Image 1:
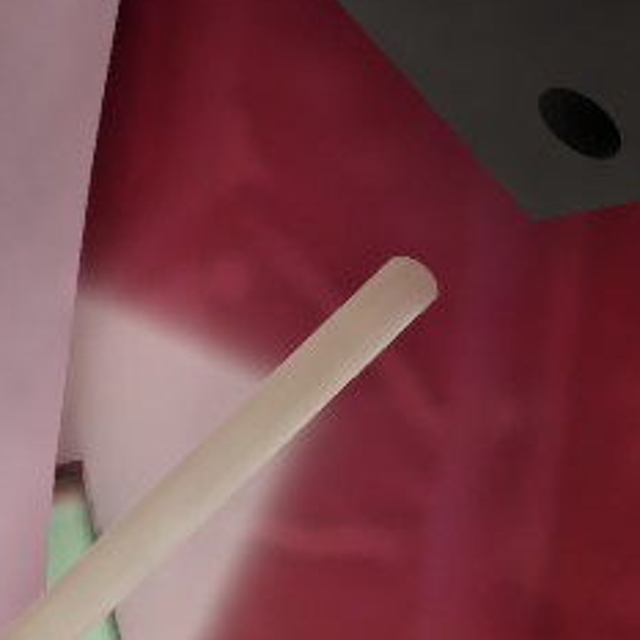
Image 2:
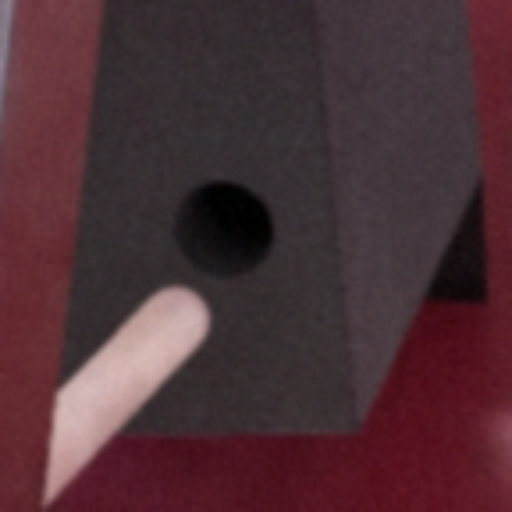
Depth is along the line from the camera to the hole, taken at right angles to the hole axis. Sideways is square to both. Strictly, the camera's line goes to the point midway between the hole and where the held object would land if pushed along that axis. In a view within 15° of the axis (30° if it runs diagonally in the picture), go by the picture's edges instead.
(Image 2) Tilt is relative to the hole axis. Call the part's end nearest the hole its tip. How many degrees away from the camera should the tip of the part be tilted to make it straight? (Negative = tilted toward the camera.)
-6°
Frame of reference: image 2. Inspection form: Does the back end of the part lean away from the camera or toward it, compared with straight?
The back end leans 6° toward the camera.
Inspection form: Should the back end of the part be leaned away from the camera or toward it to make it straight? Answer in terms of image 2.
The back end should be leaned 6° away from the camera.
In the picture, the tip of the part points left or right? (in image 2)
right
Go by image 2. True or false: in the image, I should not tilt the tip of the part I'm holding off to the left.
False
